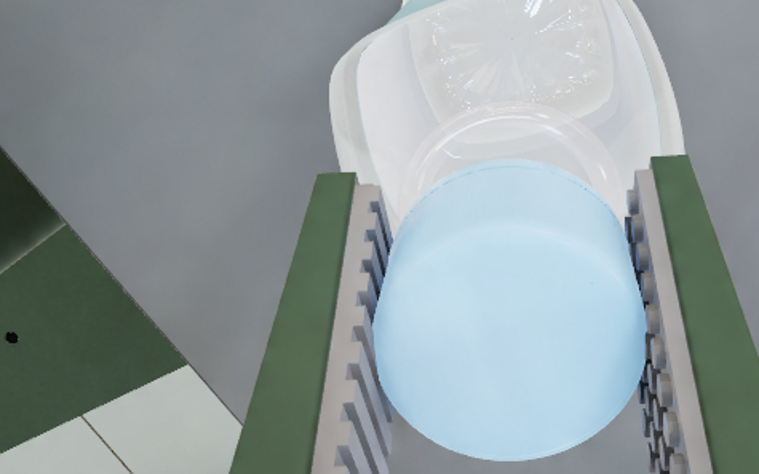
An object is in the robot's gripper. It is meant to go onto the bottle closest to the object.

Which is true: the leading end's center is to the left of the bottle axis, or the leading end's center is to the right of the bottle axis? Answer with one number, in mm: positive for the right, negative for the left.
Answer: -0.1
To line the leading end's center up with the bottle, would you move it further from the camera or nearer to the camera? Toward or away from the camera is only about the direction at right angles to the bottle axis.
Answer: nearer
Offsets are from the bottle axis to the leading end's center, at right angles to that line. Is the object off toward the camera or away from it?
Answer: away
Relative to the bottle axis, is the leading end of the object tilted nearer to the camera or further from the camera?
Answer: nearer
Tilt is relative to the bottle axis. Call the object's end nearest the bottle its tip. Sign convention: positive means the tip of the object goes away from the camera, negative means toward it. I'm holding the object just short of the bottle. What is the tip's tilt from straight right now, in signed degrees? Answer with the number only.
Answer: -2.8
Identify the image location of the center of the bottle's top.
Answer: (511, 212)
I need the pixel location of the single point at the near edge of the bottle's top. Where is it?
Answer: (512, 101)
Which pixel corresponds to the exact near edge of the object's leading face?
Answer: (511, 157)
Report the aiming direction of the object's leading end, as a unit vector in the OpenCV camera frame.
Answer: [-0.03, -0.30, 0.95]
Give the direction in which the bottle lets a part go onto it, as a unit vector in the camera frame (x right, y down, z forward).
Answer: [-0.03, -0.25, 0.97]
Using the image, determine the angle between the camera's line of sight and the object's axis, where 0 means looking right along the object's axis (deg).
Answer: 28.7
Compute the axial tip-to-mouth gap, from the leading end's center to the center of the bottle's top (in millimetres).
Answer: 13.9
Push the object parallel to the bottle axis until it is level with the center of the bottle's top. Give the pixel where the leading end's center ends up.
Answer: (510, 226)
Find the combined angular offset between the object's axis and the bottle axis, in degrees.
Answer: 2.8
